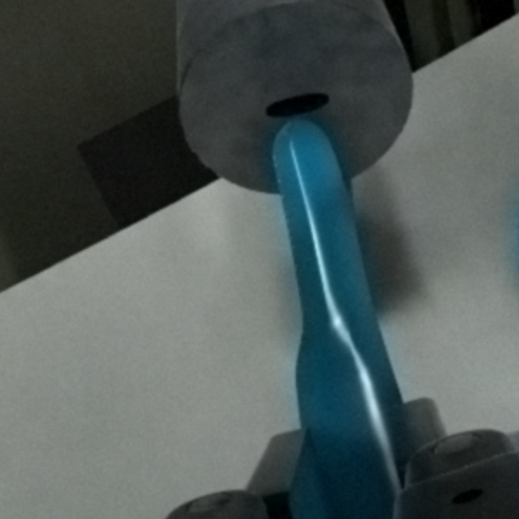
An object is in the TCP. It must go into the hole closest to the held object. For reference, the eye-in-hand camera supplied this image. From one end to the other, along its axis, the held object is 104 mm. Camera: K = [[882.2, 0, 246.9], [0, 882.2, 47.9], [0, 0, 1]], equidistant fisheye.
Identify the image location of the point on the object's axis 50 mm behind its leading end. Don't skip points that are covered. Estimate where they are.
(344, 342)
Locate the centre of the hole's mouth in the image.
(297, 105)
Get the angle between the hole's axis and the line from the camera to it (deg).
36 degrees
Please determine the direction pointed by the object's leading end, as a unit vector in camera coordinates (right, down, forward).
[-0.13, -0.67, 0.73]
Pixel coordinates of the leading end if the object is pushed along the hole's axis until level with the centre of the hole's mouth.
(293, 114)
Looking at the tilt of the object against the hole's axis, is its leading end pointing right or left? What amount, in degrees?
left, 1 degree
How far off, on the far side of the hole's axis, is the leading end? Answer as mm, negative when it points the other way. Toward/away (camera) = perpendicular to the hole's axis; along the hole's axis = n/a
+1.9
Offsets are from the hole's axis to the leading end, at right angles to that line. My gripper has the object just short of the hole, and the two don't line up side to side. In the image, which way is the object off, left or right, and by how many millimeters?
Left, 1.1 mm
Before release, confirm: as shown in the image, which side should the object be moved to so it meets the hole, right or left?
Right
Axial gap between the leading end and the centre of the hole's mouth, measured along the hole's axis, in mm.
2.8 mm
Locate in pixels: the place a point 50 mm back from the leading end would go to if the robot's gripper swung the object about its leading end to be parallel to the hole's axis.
(332, 308)
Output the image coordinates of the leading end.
(295, 122)
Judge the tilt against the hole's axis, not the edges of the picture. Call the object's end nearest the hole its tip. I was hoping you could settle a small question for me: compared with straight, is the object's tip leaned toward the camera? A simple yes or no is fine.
Yes
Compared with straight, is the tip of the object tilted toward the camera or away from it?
The tip is tilted 12° toward the camera.
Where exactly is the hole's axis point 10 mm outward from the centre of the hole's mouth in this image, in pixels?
(303, 135)
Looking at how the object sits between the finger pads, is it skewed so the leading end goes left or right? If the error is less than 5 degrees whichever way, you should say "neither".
neither
